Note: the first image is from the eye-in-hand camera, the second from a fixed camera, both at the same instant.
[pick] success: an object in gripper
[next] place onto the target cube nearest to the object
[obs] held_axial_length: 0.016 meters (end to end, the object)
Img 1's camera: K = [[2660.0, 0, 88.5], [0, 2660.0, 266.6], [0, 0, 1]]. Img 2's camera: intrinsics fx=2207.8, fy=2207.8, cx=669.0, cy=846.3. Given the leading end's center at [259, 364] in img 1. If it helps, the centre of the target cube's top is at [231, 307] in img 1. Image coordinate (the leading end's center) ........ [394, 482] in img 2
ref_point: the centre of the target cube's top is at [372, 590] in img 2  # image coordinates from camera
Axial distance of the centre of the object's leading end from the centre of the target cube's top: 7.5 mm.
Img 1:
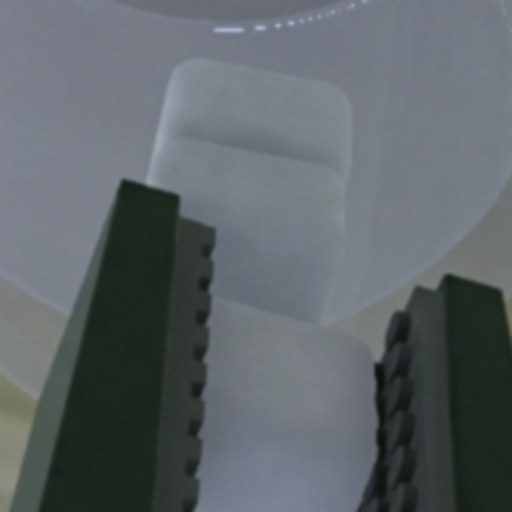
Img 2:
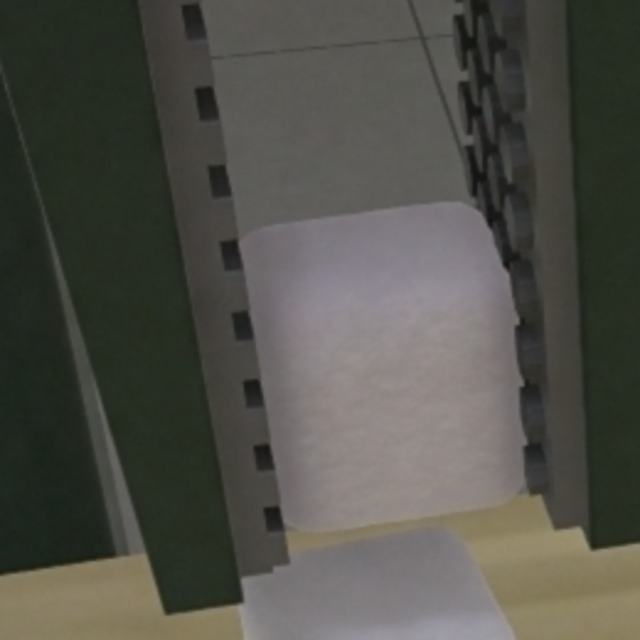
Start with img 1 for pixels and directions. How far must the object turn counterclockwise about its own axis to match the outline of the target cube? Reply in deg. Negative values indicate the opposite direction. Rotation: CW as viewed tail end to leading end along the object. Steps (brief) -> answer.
Across its leading end, its midline runs from [164, 337] to [353, 390]
Matched to the target cube, that would run from [162, 344] to [356, 383]
So it's rolled about 5° clockwise
=> +5
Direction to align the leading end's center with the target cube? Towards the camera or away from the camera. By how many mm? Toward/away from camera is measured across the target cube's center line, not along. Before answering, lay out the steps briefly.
Img 1: leading end at [259, 364], target cube at [231, 307]
Img 2: leading end at [394, 482], target cube at [372, 590]
Let g be the gap along the axis, d the offset away from img 1's camera, and s the offset to the right in img 1
s ≈ 2.4 mm
In img 1 it looks 4.4 mm out along the axis: 0.58 g + 0.82 d - 0.01 s = 4.4
In img 2 it looks 6.7 mm out along the axis: 0.82 g - 0.53 d + 0.21 s = 6.7
Solving: g = 7.6 mm, d = 0.0 mm
=> 0.0 mm
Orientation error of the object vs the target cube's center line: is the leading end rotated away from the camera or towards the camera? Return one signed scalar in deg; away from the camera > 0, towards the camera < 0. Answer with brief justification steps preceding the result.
If it were straight, the object would be seen about 36° from end-on
It's seen about 37° from end-on
Its tail end leans 37 - 36 = 1° away from the camera, so its leading end points towards the camera
=> -1
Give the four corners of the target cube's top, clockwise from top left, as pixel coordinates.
[160, 212], [344, 250], [299, 397], [122, 362]
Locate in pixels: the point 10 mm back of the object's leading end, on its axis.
[256, 443]
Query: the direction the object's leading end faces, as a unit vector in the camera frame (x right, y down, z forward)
[0.07, -0.57, 0.82]
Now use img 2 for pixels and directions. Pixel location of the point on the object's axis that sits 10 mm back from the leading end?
[378, 341]
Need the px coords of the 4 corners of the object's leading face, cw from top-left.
[260, 449], [495, 415], [534, 515], [283, 554]
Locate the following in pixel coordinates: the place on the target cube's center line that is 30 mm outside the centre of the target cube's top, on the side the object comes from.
[317, 152]
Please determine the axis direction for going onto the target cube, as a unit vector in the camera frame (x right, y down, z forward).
[0.01, 0.75, 0.67]
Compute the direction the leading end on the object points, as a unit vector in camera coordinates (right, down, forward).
[0.01, 0.74, 0.67]
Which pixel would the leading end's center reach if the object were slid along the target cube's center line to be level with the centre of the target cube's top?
[405, 580]
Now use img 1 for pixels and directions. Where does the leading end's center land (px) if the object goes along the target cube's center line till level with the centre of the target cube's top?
[260, 308]
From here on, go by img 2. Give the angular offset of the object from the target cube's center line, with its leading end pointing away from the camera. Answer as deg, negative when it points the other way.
+1
